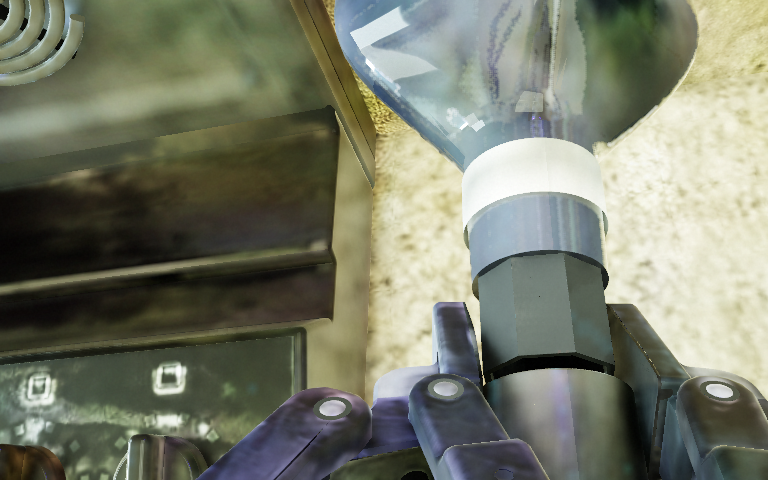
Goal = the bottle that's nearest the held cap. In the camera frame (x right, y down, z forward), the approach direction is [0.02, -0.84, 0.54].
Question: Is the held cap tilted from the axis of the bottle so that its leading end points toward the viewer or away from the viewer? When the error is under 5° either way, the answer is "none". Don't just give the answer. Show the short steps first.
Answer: Leading end at [550, 401]
10 mm back along its center line: [555, 450]
If it were straight, that would be at [555, 451]
The difference has a component of 0.4 px toward the viewer
At about 1.57 px/mm, that's 0.4 / 1.57 = 0.3 mm
Its rear end leans asin(0.3 / 10) = 2° that way, so its leading end points away from the viewer
So: none

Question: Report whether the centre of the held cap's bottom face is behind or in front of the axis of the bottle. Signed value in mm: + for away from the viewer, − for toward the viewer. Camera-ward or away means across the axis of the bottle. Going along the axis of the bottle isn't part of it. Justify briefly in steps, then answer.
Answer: Leading end at [550, 401], bottle at [548, 379]
Gap along the axis ≈ 3.3 mm
Pushed straight on, it lands at [548, 385]
Its miss has a component of 5.9 px away from the viewer
Scale that way ≈ 1.88 px/mm
Offset = 5.9 / 1.88 = 3.1 mm
So: 3.1

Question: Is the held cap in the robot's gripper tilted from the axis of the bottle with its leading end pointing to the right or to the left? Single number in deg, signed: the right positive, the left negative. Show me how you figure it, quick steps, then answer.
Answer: Leading end at [550, 401]
10 mm back along its center line: [555, 450]
If it were straight, that would be at [555, 451]
The difference has a component of 0.1 px to the right
At about 5.34 px/mm, that's 0.1 / 5.34 = 0.0 mm
Its rear end leans asin(0.0 / 10) = 0° that way
So: 0
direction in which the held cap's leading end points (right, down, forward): [0.03, -0.83, 0.56]
